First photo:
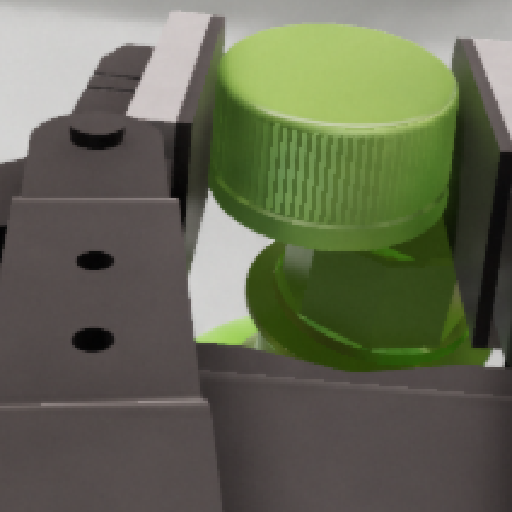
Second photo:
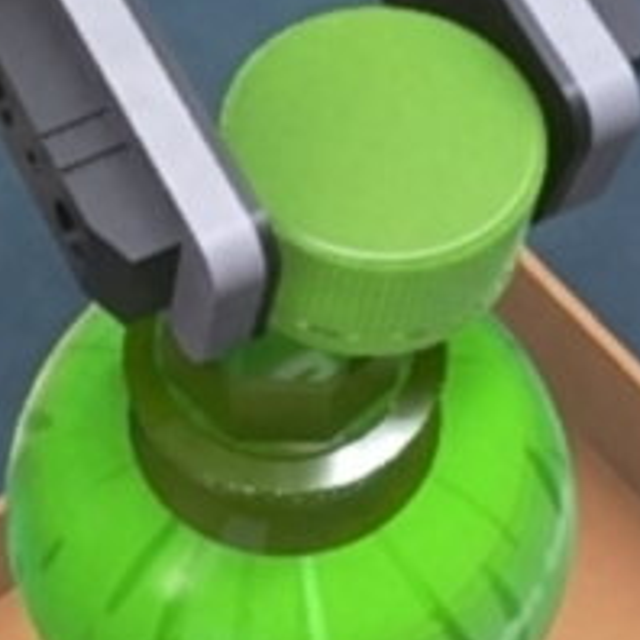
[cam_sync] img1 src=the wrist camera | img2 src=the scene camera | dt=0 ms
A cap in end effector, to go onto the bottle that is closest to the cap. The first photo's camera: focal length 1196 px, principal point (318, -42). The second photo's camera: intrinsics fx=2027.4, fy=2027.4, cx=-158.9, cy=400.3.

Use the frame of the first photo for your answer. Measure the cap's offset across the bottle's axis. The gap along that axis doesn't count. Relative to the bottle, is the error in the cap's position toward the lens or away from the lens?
Toward the lens

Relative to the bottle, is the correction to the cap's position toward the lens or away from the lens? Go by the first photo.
Away from the lens

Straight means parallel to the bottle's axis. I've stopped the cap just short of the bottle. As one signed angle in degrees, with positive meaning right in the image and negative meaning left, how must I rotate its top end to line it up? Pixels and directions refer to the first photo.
6°

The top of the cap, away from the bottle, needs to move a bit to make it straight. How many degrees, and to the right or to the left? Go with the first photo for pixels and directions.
6° to the right

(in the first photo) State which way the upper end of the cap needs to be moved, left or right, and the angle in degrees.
Right, 6 degrees

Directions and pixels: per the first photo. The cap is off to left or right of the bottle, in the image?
Left

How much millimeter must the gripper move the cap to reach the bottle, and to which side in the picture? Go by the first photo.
8.9 mm to the right

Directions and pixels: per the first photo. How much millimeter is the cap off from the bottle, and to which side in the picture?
8.9 mm to the left
